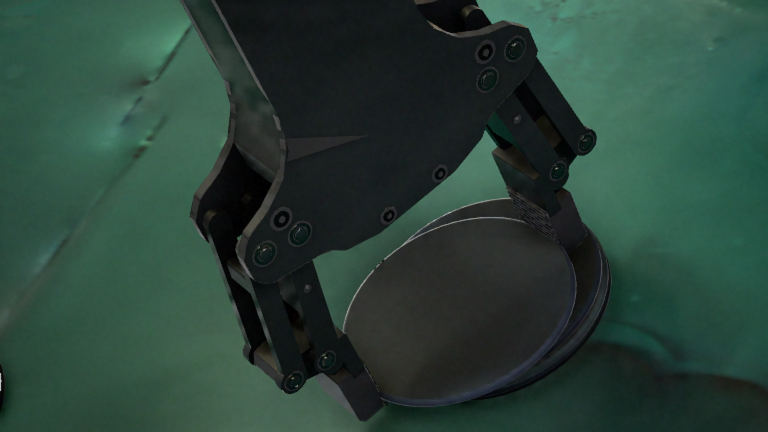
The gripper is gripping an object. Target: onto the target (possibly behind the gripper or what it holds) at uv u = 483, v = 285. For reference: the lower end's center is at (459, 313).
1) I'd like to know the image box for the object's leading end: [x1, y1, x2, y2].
[344, 222, 577, 409]

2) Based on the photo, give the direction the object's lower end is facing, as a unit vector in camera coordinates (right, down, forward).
[0.35, 0.67, 0.65]

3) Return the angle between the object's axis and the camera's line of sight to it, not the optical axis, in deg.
46 degrees

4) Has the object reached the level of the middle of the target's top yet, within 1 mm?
no

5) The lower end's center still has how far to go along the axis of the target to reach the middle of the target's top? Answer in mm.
4 mm

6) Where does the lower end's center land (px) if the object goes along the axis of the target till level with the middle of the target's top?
(464, 323)

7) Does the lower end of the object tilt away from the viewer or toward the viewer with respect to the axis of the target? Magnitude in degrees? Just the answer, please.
toward, 1 degree

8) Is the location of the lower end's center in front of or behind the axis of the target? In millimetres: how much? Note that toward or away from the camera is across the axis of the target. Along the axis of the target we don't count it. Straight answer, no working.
in front, 9 mm

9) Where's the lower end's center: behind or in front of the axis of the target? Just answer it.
in front
